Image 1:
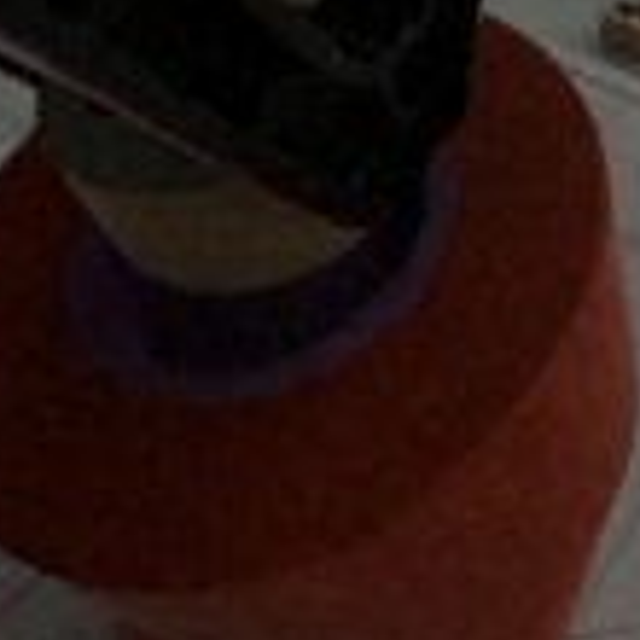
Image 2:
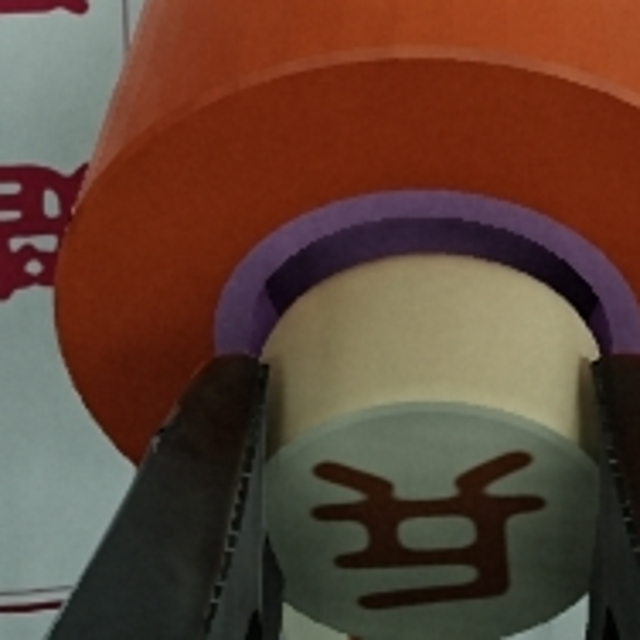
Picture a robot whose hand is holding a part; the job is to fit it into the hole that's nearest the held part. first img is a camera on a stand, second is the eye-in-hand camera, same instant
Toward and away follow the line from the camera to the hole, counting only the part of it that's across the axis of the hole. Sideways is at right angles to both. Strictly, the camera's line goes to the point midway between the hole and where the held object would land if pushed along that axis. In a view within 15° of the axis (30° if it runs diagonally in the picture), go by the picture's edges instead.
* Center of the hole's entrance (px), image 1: [263, 215]
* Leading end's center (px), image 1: [267, 164]
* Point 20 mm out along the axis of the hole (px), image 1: [152, 42]
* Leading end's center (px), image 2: [431, 372]
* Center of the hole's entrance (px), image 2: [429, 349]
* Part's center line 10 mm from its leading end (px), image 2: [430, 499]
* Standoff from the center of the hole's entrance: 4 mm
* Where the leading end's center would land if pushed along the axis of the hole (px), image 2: [432, 326]
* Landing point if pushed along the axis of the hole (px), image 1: [285, 194]
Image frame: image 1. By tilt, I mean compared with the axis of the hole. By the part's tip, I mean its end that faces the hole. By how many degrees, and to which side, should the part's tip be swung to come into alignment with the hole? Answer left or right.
2 degrees, right
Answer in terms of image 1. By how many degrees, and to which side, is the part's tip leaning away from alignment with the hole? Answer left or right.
2 degrees, left
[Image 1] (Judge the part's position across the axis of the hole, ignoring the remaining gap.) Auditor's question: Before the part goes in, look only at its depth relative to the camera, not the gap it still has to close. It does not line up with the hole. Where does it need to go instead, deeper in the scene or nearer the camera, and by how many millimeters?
Nearer the camera, 1 mm
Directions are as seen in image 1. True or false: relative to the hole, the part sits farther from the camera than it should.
True
